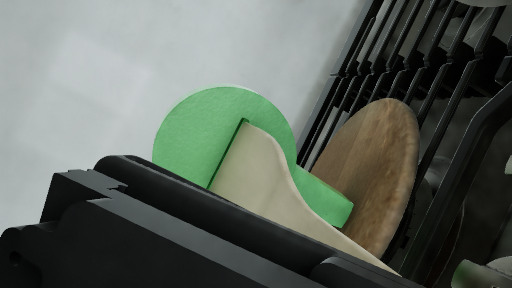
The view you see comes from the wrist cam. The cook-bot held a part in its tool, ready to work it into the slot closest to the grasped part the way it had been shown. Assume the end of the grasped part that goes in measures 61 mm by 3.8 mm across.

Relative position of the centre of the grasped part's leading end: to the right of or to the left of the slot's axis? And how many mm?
0.5 mm left
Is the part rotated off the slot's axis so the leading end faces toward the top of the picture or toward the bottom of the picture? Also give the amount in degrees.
2 degrees up
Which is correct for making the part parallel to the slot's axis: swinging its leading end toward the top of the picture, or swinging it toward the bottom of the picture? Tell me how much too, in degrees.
2 degrees down
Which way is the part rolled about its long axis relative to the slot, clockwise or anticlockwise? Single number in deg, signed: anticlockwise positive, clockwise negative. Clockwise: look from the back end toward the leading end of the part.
-1
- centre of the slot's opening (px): (225, 159)
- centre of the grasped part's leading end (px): (225, 160)
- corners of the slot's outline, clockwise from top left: (242, 116), (250, 120), (209, 201), (201, 197)
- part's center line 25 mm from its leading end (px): (235, 169)
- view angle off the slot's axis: 13 degrees
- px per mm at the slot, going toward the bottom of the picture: 1.4
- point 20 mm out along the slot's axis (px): (228, 165)
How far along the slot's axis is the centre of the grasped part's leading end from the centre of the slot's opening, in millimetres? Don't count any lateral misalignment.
Unclear from nearly end-on: about 0 to 39 mm. A side view would help.
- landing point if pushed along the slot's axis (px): (225, 159)
